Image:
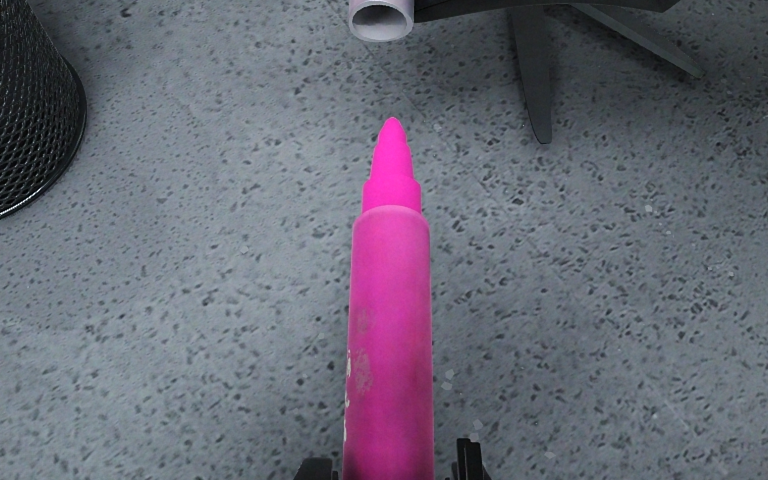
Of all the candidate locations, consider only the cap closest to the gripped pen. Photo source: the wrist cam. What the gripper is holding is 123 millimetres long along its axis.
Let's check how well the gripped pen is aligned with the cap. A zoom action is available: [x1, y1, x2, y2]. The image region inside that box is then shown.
[270, 0, 590, 320]
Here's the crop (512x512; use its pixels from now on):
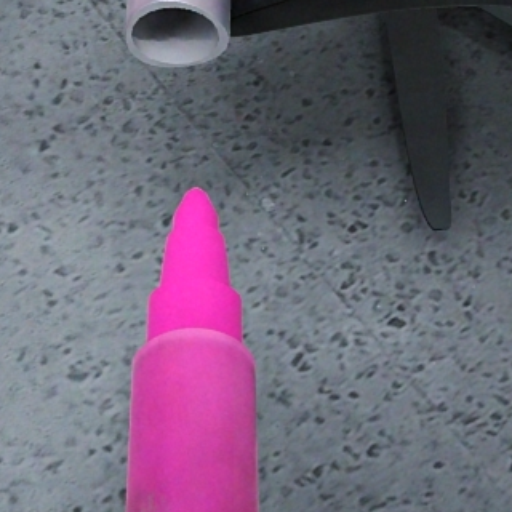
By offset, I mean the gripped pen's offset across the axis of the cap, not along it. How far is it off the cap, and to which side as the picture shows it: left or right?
3.7 mm to the right
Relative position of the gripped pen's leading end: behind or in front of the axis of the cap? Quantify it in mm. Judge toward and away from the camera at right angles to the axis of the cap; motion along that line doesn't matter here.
In front, 5.1 mm
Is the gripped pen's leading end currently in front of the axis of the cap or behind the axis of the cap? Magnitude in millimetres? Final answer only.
In front, 5.1 mm
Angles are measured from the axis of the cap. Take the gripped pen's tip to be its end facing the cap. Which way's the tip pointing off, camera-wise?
Away from the camera.
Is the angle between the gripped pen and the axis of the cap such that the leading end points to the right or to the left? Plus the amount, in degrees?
Left, 1°
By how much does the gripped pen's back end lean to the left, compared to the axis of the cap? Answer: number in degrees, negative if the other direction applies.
-1
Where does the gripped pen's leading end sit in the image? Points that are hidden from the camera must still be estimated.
x=196, y=190
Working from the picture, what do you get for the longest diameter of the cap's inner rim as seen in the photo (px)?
87 px
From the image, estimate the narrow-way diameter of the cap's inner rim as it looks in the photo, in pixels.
56 px
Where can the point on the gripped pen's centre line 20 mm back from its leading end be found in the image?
x=194, y=323
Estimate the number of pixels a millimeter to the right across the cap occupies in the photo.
7.0
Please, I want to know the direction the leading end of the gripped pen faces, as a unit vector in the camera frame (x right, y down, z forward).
[0.01, -0.89, 0.46]
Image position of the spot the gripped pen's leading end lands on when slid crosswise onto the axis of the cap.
x=167, y=209
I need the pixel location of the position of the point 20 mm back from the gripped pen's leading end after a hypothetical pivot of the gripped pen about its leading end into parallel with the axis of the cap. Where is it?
x=190, y=329
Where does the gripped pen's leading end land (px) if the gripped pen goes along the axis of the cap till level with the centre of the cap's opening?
x=202, y=14
